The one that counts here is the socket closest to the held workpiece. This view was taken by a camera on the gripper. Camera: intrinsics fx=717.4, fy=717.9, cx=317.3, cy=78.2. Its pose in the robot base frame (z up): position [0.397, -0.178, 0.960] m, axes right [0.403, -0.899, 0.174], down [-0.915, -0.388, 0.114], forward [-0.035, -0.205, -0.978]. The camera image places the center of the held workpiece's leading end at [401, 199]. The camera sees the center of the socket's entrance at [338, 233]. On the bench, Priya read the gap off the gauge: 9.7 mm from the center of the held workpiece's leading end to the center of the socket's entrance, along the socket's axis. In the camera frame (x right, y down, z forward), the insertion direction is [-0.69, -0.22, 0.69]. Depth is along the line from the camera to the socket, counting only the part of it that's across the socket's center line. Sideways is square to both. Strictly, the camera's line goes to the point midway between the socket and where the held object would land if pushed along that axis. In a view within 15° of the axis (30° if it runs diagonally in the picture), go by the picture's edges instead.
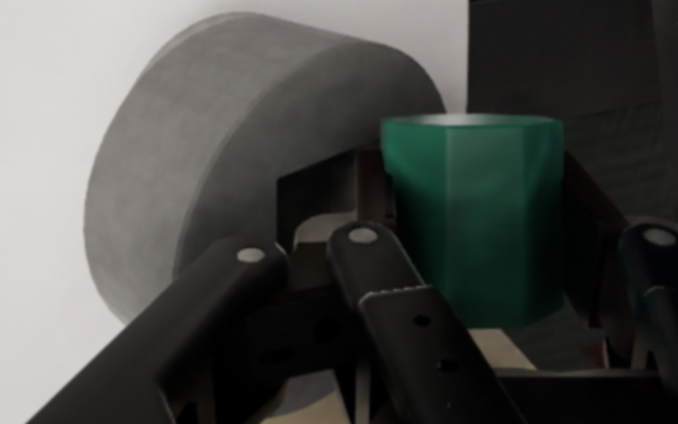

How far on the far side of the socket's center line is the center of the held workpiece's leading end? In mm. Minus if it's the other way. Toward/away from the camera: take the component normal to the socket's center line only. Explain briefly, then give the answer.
Leading end at [401, 199], socket at [338, 233]
Gap along the axis ≈ 9.7 mm
Pushed straight in, it lands at [371, 186]
Its miss has a component of 10.6 px farther from the camera
Scale that way ≈ 2.49 px/mm
Offset = 10.6 / 2.49 = 4.3 mm
So: 4.3

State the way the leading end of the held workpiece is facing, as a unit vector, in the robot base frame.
[-0.31, 0.47, -0.82]

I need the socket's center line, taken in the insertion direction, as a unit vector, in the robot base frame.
[-0.10, 0.57, -0.82]

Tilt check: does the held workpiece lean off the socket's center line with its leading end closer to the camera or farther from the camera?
farther

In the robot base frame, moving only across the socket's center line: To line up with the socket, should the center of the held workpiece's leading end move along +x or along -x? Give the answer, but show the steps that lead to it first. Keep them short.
Move down in the image ≈ 13.5 mm, along [-0.98, 0.06, 0.17]
Move farther from the camera ≈ -4.3 mm, along [-0.15, -0.82, -0.55]
x: 13.5 × -0.98 + -4.3 × -0.15 = -12.6 mm
So: -x

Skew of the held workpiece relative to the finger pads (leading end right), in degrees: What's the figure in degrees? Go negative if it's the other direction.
-45

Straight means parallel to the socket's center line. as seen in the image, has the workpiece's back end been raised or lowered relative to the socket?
it's been raised.

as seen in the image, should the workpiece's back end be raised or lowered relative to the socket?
it should be lowered.

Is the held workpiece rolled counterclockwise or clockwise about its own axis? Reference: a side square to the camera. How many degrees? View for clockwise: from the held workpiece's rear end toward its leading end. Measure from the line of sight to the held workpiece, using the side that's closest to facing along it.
counterclockwise, 12°

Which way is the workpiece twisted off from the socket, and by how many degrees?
Clockwise, 12°

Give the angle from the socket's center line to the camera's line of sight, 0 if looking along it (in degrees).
53°

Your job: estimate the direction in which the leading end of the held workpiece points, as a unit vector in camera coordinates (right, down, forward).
[-0.69, 0.01, 0.72]
